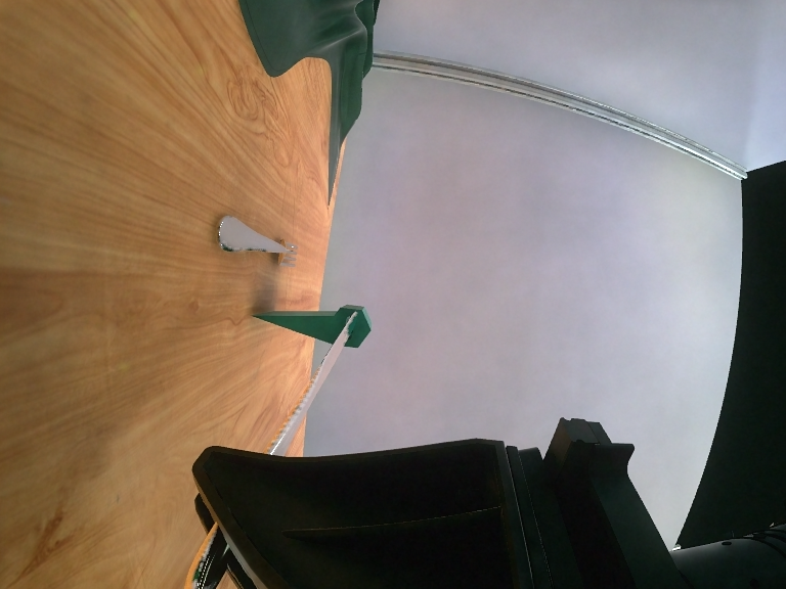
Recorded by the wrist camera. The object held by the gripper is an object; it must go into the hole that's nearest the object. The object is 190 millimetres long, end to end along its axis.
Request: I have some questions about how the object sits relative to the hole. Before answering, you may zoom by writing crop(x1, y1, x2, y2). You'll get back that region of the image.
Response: crop(300, 270, 410, 380)
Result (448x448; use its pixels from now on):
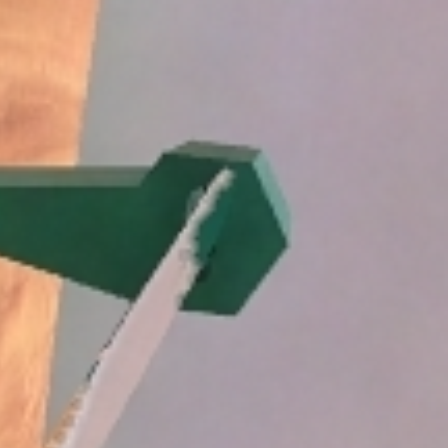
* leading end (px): (233, 180)
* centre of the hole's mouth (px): (199, 235)
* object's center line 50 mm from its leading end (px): (151, 316)
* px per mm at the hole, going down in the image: 6.5
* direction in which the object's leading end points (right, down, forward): [0.12, -0.29, 0.95]
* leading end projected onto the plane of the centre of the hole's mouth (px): (233, 179)
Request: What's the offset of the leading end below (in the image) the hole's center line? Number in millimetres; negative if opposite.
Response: -9
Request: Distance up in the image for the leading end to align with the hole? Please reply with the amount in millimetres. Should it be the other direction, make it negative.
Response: -9
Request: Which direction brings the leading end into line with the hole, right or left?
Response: left
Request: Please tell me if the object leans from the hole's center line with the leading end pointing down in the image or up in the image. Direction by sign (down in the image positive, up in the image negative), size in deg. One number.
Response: -16.5
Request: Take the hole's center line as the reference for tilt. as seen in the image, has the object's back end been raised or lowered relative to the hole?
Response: it's been lowered.
